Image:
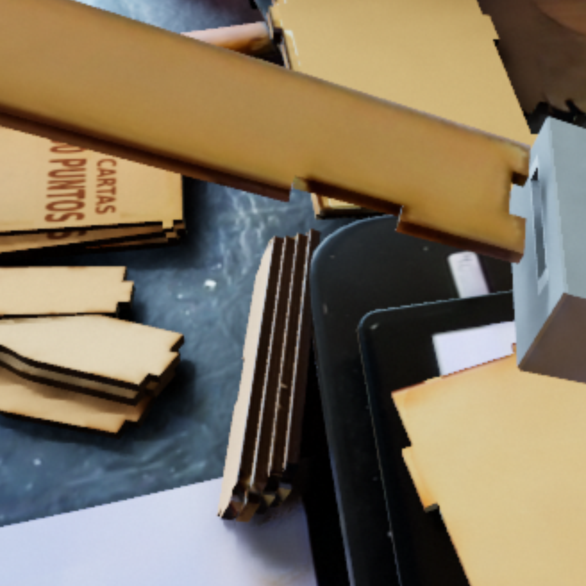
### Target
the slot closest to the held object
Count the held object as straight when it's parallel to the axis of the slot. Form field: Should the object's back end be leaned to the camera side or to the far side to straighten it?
The back end should be leaned 3.7° to the camera side.

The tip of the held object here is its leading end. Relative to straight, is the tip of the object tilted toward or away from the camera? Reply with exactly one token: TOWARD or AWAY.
TOWARD

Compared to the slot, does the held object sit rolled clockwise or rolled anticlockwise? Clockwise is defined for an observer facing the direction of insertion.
Clockwise

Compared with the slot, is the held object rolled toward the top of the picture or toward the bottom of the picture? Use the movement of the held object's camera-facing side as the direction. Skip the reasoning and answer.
Down

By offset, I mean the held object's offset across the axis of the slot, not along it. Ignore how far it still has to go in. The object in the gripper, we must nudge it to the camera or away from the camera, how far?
Away from the camera, 2 mm.

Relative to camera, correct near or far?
Far

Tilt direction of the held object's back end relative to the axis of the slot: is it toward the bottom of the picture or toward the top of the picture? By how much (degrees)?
Up, 0.5°

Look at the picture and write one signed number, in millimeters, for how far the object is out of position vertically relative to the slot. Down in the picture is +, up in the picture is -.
-2 mm

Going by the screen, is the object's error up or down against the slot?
The error is up on the screen.
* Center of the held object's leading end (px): [525, 202]
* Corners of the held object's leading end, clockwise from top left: [530, 145], [524, 254], [519, 264], [525, 156]
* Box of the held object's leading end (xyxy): [519, 145, 530, 264]
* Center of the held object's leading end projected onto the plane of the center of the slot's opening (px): [545, 208]
